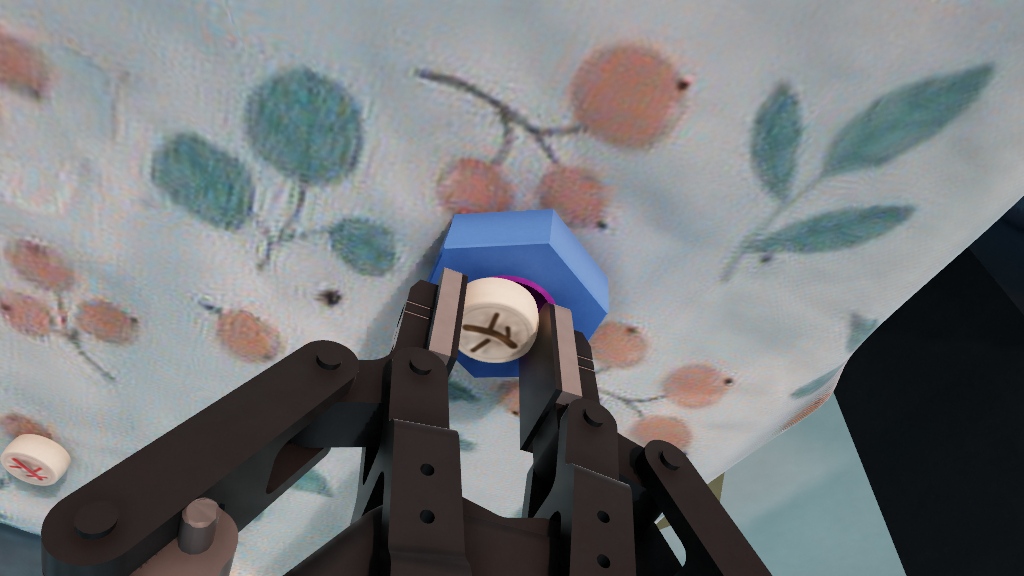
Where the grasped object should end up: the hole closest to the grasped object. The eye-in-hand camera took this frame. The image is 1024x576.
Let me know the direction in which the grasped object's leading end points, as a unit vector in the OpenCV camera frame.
[0.06, -0.65, 0.75]

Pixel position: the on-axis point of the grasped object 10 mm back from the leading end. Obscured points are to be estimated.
(492, 333)

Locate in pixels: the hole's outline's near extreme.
(515, 281)

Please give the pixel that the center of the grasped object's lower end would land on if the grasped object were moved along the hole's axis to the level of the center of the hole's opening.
(496, 302)

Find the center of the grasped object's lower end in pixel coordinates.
(494, 309)

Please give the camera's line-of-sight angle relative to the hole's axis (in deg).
40°

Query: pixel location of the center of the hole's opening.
(508, 316)

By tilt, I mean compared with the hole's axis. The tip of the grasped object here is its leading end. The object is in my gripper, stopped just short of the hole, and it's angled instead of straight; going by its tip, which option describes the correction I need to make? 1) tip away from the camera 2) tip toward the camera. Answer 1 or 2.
1

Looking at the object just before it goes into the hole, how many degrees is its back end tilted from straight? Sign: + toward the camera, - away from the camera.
-3°

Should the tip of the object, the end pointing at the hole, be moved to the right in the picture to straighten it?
Yes

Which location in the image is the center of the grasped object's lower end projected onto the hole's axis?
(507, 323)

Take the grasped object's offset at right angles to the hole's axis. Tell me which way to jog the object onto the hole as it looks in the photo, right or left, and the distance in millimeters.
Right, 4.2 millimeters

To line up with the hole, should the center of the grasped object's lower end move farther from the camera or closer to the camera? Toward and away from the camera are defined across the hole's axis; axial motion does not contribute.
Farther

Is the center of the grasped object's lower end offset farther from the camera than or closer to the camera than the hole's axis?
Closer

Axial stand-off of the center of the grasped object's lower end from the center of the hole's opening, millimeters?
3.2 mm
